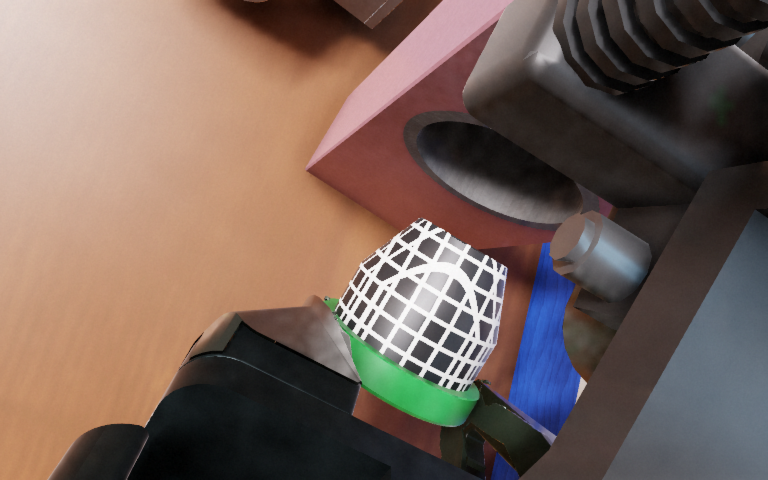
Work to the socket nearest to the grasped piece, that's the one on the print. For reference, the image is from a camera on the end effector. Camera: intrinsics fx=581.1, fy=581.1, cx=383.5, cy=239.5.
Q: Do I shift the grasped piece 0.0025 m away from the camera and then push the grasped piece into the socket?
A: No. That move goes the wrong way. Swing the grasped piece's back end 4.2 deg right and 16.6 deg toward the camera, pivoting on its leading end. Move the grasped piece 0.0025 m toward the camera. Then guide it straight in.
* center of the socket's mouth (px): (495, 176)
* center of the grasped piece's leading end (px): (463, 242)
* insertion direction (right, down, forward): [0.46, -0.86, 0.23]
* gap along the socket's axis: 0.0182 m
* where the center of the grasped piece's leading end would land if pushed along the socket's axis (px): (494, 180)
